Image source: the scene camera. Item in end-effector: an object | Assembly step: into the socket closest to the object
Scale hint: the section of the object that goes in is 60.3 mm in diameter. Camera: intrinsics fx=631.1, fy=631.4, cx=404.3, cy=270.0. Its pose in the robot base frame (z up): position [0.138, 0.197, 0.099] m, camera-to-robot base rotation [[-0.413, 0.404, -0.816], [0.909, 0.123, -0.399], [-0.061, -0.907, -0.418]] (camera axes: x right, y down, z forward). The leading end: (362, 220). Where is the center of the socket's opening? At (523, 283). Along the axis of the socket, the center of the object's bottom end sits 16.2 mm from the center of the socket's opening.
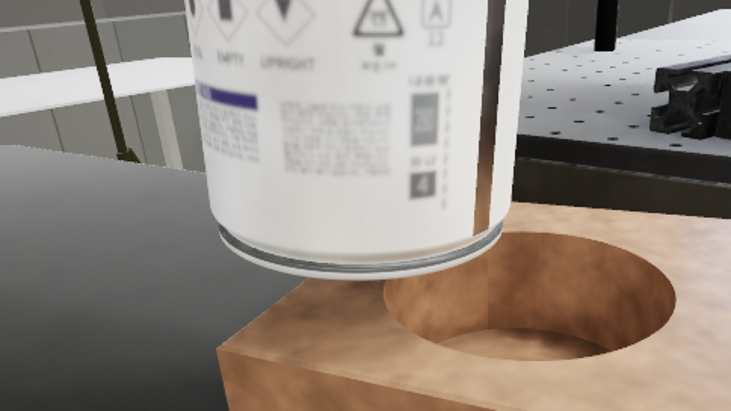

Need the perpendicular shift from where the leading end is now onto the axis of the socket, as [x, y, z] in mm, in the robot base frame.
[-12.8, 31.3, 0.0]
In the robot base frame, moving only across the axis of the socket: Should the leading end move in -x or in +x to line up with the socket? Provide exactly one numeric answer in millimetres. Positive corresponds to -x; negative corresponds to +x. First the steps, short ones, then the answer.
Move right ≈ 33.8 mm, along [-0.37, 0.93, 0.00]
Move away from the camera ≈ 0.2 mm, along [-0.93, -0.37, 0.00]
x: 33.8 × -0.37 + 0.2 × -0.93 = -12.7 mm
Answer: 12.7
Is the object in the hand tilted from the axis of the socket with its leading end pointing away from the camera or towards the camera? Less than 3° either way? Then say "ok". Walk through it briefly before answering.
If it were straight, the object would be seen about 70° from end-on
It's seen about 69° from end-on
Its tail end leans 70 - 69 = 1° towards the camera, so its leading end points away from the camera
Answer: ok
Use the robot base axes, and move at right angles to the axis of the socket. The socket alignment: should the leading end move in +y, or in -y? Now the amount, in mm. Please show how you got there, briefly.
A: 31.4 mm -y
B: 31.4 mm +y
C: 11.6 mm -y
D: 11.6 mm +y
Move right ≈ 33.8 mm, along [-0.37, 0.93, 0.00]
Move away from the camera ≈ 0.2 mm, along [-0.93, -0.37, 0.00]
y: 33.8 × 0.93 + 0.2 × -0.37 = 31.4 mm
Answer: B
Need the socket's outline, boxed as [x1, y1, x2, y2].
[383, 231, 675, 360]
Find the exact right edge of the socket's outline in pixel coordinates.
(668, 278)
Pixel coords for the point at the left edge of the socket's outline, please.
(383, 288)
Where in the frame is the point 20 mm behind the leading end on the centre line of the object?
(361, 124)
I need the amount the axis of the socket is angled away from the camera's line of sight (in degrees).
64°
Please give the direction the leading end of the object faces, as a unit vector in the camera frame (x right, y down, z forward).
[-0.01, 0.90, 0.43]
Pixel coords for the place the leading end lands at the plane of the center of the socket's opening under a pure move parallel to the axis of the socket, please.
(369, 289)
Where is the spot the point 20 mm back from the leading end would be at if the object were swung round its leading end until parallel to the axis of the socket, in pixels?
(353, 124)
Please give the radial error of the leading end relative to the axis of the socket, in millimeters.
33.8 mm
